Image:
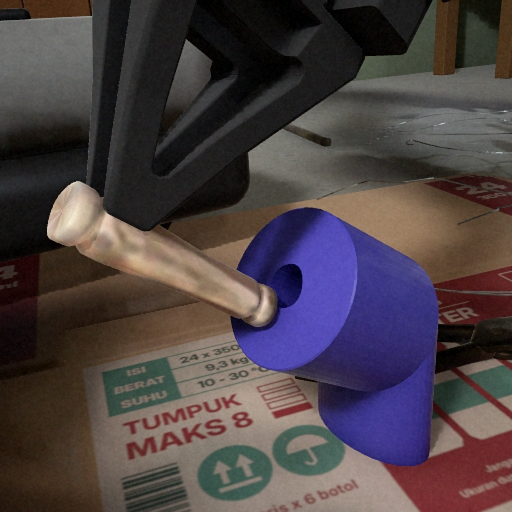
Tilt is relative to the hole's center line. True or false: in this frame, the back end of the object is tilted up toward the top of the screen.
True

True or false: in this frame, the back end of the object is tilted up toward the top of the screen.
True

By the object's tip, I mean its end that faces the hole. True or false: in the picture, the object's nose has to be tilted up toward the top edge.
True

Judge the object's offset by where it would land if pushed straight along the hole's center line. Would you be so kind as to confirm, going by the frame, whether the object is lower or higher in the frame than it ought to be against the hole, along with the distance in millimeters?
Lower, 10.1 mm

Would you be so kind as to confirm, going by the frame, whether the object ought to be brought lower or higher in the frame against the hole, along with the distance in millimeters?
Higher, 10.1 mm

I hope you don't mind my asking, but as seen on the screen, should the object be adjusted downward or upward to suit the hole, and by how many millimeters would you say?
Upward, 10.1 mm

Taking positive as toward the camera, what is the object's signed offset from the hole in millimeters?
-5.0 mm
